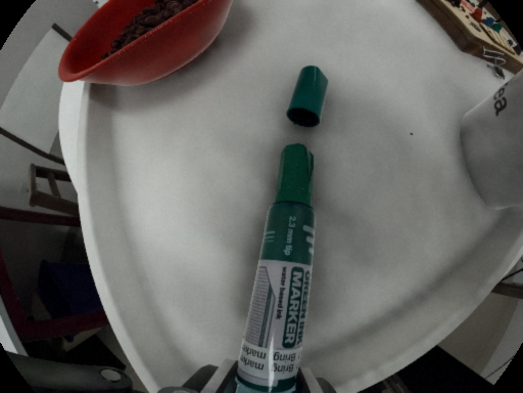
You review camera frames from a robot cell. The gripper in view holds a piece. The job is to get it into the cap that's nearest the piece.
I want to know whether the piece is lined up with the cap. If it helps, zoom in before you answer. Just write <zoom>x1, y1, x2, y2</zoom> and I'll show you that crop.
<zoom>200, 70, 400, 270</zoom>
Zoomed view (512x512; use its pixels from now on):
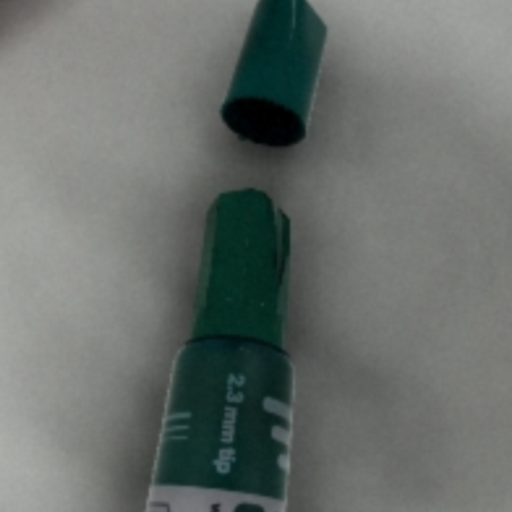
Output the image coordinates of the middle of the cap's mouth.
(262, 122)
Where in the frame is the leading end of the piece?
(249, 214)
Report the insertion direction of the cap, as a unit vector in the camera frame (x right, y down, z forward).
[0.31, -0.94, 0.12]
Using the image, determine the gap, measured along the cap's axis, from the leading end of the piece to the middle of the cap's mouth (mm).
20.1
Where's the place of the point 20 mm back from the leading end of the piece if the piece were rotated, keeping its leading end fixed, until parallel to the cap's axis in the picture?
(219, 315)
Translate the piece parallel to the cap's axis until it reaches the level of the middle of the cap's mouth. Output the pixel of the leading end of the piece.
(274, 126)
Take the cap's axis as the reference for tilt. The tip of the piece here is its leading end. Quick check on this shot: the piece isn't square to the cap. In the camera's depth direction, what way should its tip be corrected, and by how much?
Toward the camera, 16°
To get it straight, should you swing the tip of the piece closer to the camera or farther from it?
closer
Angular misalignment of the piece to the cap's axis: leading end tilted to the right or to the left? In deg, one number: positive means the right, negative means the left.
-9
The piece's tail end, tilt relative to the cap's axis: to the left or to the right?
Right
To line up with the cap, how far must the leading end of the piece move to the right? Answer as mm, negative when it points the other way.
-2.5
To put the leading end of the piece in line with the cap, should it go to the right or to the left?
Left
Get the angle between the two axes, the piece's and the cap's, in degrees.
18
